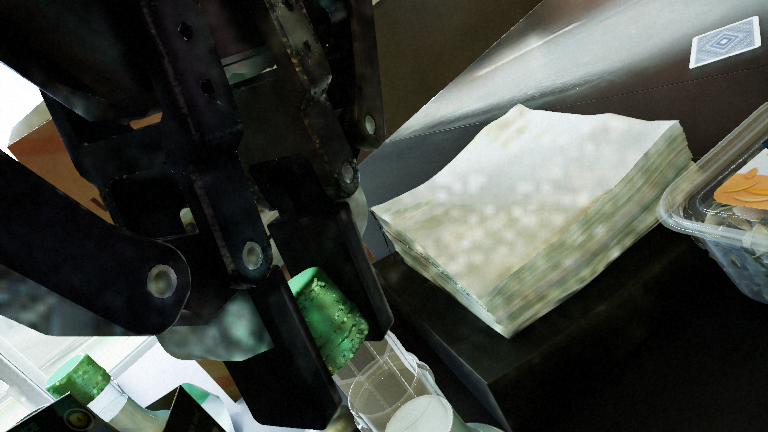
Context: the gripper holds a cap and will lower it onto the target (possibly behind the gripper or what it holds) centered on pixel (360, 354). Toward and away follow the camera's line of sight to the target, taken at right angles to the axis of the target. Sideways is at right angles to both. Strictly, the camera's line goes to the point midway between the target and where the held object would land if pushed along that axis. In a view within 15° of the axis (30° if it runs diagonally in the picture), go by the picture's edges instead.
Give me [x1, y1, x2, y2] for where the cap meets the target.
[280, 232, 480, 432]
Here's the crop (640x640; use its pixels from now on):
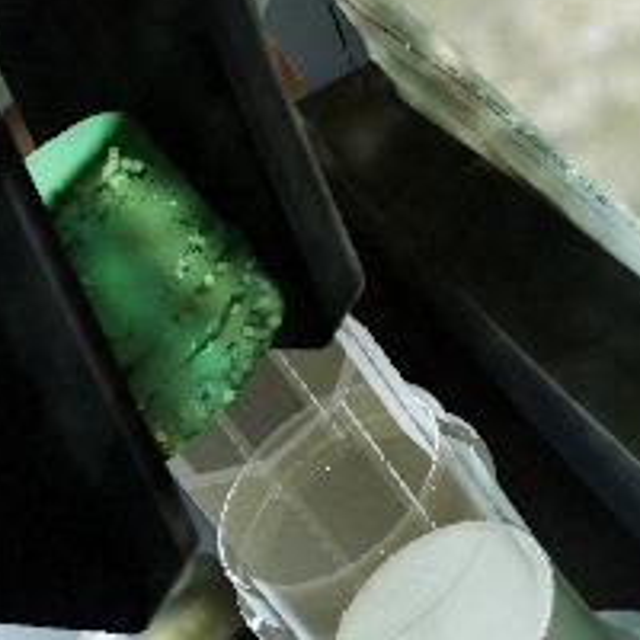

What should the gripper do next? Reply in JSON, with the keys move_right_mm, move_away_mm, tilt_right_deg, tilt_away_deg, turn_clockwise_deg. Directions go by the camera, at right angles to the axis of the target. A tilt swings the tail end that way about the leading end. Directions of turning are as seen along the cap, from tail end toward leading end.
{"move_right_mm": 6.5, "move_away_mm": 6.0, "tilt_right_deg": 3, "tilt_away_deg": -13, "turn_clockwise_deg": 0}

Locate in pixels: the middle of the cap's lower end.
[160, 398]

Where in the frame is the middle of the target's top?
[258, 390]

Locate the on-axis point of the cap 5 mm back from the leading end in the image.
[119, 351]

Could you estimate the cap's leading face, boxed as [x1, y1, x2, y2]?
[33, 285, 287, 525]

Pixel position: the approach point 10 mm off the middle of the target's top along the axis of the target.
[195, 306]

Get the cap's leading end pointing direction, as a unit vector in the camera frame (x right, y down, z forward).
[0.62, 0.77, 0.17]

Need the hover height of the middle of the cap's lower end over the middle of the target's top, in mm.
8.9

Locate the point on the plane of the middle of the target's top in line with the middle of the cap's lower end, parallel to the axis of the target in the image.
[221, 475]
